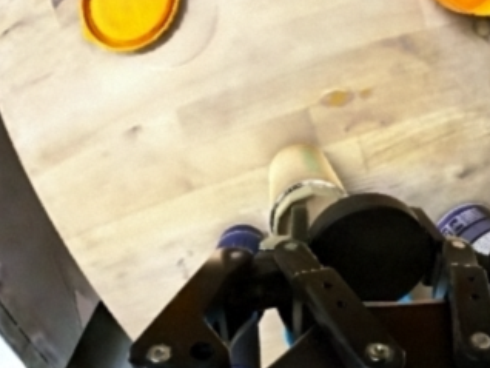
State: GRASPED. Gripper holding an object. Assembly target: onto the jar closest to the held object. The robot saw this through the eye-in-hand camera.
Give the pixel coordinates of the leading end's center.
(364, 247)
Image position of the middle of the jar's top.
(315, 230)
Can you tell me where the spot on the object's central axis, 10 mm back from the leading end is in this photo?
(368, 260)
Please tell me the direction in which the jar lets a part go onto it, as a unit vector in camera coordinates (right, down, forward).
[-0.10, -0.39, 0.92]
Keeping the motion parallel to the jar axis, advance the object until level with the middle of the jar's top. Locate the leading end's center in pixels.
(346, 209)
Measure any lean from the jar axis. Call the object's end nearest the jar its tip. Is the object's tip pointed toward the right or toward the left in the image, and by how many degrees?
Toward the right, 4°
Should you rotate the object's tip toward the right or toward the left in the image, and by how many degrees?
Toward the left, 4°
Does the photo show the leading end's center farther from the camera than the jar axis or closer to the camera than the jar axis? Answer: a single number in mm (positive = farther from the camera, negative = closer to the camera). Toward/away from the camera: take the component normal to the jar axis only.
-6
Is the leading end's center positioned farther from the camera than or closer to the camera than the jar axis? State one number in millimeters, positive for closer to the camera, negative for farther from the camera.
6
